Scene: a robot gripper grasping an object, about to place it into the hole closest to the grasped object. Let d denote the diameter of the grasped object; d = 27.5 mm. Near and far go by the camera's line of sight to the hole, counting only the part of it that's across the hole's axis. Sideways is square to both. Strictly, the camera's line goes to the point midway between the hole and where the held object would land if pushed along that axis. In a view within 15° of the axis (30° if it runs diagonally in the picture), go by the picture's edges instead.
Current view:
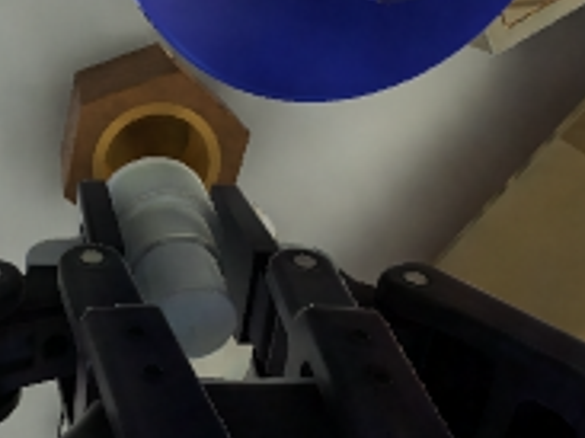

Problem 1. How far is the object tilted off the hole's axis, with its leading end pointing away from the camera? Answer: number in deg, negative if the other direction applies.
-4
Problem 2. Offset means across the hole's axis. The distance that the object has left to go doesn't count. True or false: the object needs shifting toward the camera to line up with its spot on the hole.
True
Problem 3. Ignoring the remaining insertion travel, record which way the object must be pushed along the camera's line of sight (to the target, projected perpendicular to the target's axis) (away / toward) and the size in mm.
Toward, 1.5 mm
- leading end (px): [151, 208]
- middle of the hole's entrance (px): [156, 165]
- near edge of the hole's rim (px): [137, 118]
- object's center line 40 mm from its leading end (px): [182, 301]
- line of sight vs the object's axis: 29°
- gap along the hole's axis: 20.8 mm
